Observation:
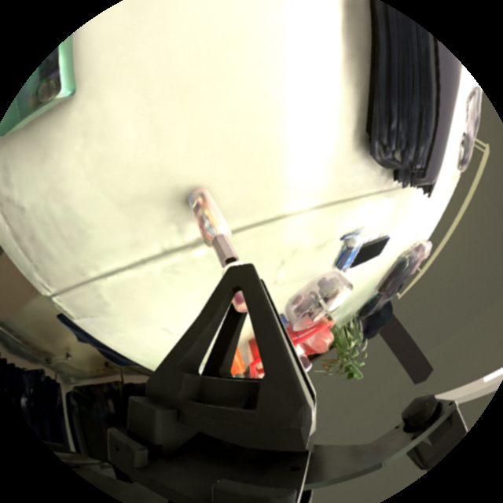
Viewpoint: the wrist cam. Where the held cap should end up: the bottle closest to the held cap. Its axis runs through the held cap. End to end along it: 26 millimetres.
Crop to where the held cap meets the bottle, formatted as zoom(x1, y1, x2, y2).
zoom(190, 220, 290, 320)
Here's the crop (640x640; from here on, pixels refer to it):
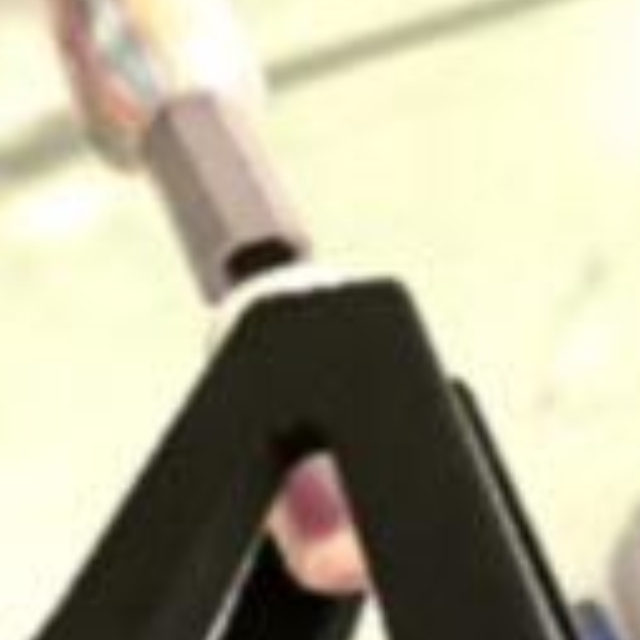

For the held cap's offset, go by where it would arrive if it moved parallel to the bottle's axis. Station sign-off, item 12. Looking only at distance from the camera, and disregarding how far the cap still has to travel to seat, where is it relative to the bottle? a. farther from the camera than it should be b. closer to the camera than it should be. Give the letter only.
b

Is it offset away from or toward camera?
Toward

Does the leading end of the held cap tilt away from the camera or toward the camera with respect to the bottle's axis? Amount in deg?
toward, 1°

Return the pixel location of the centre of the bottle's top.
(257, 272)

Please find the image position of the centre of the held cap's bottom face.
(282, 321)

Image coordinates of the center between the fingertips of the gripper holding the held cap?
(365, 343)

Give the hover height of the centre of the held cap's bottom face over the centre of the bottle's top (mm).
10 mm

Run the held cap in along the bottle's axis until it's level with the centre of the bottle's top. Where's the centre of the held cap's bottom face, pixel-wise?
(248, 254)
